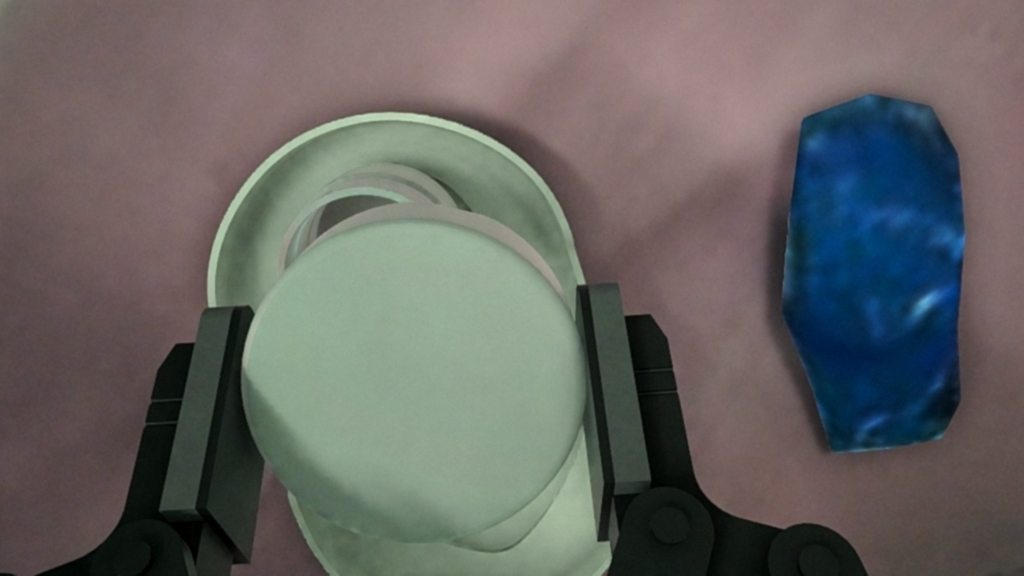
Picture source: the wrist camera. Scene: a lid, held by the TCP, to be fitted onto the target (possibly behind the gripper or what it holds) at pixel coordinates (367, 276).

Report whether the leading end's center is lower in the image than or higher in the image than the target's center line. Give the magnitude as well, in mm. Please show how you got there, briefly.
Leading end at (423, 353), target at (367, 276)
Gap along the axis ≈ 64.4 mm
Pushed straight on, it lands at (442, 272)
Its miss has a component of 3.6 px up in the image
Scale that way ≈ 3.84 px/mm
Offset = 3.6 / 3.84 = 0.9 mm
Answer: 0.9 mm higher
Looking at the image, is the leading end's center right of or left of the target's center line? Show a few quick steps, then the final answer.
Leading end at (423, 353), target at (367, 276)
Gap along the axis ≈ 64.4 mm
Pushed straight on, it lands at (442, 272)
Its miss has a component of 75.7 px right
Scale that way ≈ 3.96 px/mm
Offset = 75.7 / 3.96 = 19.1 mm
Answer: right
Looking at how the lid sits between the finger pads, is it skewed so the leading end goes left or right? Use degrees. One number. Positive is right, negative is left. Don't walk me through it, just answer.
-1
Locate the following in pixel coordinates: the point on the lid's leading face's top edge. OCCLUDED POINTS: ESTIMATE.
(418, 200)
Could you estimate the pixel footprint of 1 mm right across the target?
4.0
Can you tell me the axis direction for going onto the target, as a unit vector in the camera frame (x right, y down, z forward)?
[-0.02, -0.24, 0.97]
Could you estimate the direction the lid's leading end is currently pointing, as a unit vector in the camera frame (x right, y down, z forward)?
[-0.03, -0.25, 0.97]
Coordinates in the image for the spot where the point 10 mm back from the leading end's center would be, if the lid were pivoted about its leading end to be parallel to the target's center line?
(418, 372)
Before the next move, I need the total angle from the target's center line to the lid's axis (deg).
0
